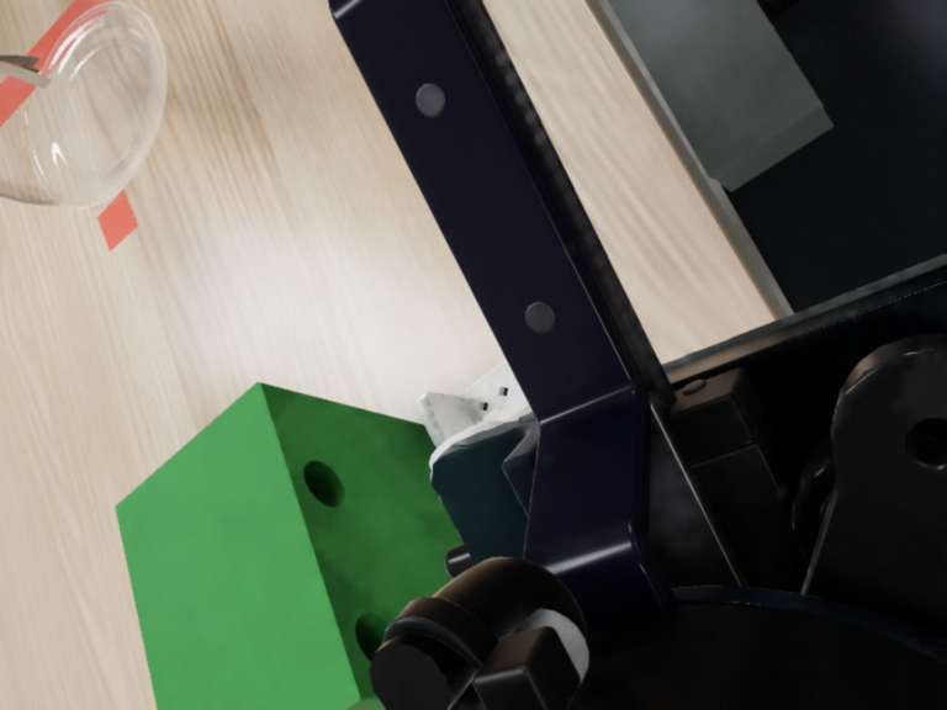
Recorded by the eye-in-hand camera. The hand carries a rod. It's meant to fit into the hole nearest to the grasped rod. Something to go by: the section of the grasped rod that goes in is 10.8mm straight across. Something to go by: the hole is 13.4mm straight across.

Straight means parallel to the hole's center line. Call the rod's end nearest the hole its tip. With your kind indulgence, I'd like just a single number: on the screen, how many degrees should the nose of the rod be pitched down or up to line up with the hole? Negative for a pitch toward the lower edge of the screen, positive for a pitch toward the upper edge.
-13°
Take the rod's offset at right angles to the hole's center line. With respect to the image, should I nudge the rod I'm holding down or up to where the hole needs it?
down
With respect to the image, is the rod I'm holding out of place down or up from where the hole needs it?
up
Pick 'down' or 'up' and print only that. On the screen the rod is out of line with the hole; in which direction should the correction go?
down
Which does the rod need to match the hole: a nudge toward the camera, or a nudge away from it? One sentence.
It needs a nudge away from the camera.
